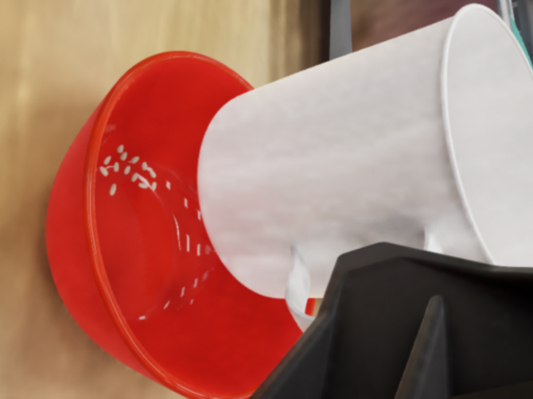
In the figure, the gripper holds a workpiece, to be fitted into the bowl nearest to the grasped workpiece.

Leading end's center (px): [265, 195]
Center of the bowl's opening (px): [222, 221]
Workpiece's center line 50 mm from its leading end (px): [402, 167]
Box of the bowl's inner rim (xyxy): [94, 62, 312, 395]
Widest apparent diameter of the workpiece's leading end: 200 px
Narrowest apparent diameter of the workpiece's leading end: 125 px
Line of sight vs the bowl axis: 52°
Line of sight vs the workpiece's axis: 51°
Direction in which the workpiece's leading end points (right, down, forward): [-0.73, 0.18, 0.66]
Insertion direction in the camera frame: [-0.77, 0.22, 0.60]
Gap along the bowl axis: 7.9 mm
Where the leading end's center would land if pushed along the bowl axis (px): [246, 199]

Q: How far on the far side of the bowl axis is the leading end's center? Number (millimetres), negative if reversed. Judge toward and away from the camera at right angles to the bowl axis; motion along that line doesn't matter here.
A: 15.1

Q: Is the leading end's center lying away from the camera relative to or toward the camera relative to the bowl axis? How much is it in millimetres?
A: Away, 15.1 mm

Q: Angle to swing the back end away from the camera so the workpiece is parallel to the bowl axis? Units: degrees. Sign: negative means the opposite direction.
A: 4

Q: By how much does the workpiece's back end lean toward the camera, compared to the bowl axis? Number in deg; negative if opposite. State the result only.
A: 4

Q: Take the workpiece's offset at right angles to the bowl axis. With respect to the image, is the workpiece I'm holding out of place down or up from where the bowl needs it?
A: up

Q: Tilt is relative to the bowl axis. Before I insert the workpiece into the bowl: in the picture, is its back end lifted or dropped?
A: Dropped
